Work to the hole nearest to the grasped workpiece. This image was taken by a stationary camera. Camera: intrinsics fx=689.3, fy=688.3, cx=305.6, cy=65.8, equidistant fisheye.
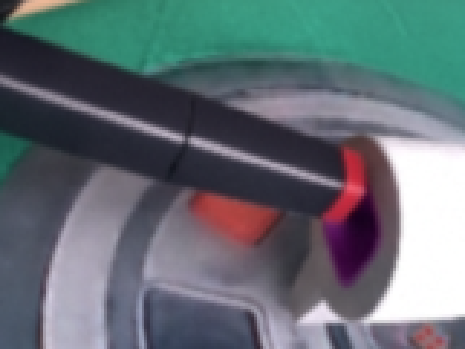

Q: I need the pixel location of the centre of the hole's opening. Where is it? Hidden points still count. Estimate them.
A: x=350, y=227

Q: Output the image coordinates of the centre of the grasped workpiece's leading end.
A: x=351, y=188

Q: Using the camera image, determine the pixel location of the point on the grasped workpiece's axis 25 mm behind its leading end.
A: x=236, y=155

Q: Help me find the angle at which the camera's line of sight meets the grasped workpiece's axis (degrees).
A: 64

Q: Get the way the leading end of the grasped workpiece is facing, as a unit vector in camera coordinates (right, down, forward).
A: [0.89, 0.32, 0.33]

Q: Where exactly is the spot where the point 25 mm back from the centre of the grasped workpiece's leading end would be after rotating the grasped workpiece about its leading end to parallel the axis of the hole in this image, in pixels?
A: x=233, y=179

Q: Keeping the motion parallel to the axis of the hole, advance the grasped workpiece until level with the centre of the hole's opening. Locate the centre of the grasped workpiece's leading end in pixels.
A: x=356, y=189

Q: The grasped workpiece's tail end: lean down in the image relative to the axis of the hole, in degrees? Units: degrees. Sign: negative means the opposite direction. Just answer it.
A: -11

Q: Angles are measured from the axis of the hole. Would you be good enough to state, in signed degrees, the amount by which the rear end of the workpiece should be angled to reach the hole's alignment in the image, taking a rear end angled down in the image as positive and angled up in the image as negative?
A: +11°
